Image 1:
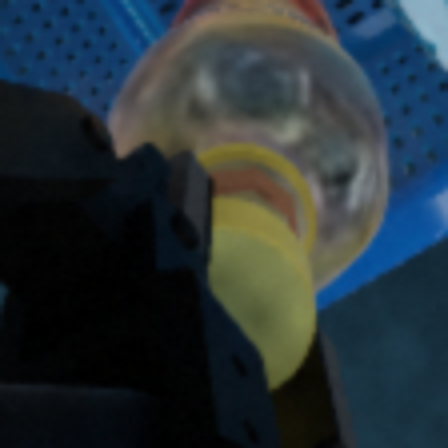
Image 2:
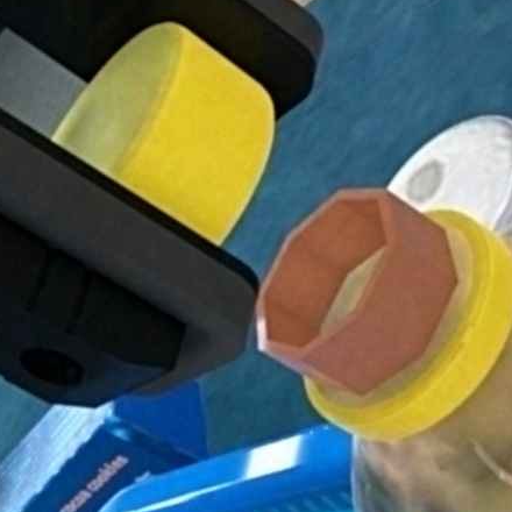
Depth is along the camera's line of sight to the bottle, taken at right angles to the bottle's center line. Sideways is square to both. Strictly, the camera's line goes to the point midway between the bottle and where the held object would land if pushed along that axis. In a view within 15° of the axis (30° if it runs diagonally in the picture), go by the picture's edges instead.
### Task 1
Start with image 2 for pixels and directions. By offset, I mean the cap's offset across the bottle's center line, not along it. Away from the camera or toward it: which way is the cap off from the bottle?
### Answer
toward

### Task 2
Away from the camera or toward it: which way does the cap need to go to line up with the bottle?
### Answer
away

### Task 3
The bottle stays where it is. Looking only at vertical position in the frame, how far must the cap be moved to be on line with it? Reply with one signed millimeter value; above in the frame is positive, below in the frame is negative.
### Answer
+1.5 mm

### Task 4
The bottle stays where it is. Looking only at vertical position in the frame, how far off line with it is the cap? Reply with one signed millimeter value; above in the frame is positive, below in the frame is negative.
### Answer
-1.5 mm

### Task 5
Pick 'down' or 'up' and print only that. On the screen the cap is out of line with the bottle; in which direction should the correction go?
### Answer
up

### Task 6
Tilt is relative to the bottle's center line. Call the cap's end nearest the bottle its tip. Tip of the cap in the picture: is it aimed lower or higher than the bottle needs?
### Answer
lower

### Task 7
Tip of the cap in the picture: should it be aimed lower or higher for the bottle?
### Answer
higher
